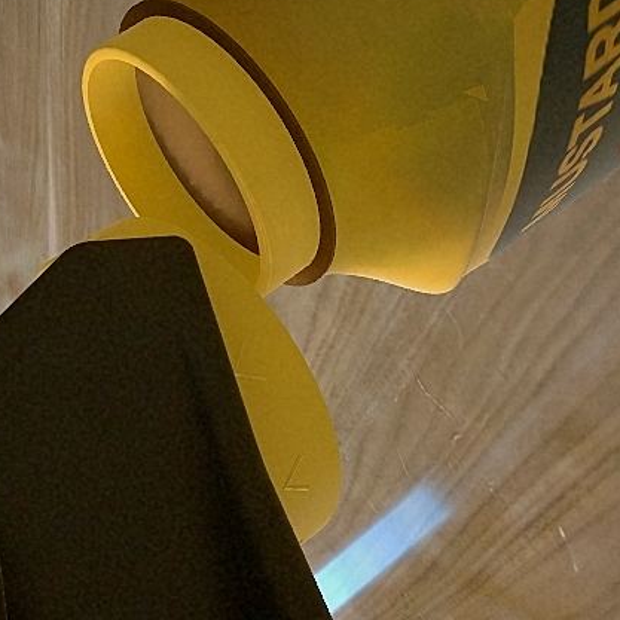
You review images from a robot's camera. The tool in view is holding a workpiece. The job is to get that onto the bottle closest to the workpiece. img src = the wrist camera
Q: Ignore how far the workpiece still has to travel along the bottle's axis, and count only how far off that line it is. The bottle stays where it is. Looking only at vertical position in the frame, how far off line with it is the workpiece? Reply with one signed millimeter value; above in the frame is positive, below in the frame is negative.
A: -21.3 mm

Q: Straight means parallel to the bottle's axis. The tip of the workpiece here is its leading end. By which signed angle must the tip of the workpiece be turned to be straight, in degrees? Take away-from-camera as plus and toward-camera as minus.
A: -9°

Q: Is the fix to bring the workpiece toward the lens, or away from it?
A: Away from the lens, 4.3 mm.

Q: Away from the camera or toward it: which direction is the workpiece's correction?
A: Away from the camera.

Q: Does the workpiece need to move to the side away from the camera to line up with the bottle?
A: Yes

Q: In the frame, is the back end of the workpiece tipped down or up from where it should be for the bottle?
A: up

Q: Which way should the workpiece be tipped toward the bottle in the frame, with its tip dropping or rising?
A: rising

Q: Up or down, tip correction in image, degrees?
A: Up 2°
